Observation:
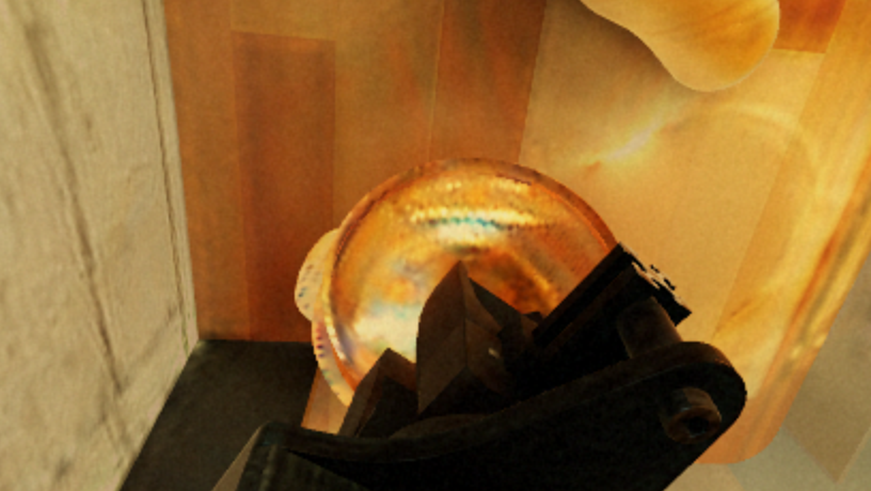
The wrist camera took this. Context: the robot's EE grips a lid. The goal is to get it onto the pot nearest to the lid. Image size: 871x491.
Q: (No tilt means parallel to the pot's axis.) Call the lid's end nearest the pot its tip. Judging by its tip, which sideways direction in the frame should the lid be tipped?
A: Left

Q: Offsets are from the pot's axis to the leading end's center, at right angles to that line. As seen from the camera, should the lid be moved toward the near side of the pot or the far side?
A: far

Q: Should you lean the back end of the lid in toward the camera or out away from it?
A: away

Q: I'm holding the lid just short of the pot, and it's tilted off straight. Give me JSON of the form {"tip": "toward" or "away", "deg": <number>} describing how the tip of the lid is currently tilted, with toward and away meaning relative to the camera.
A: {"tip": "away", "deg": 7}

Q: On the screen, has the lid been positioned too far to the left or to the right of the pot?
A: It has been positioned too far to the right.
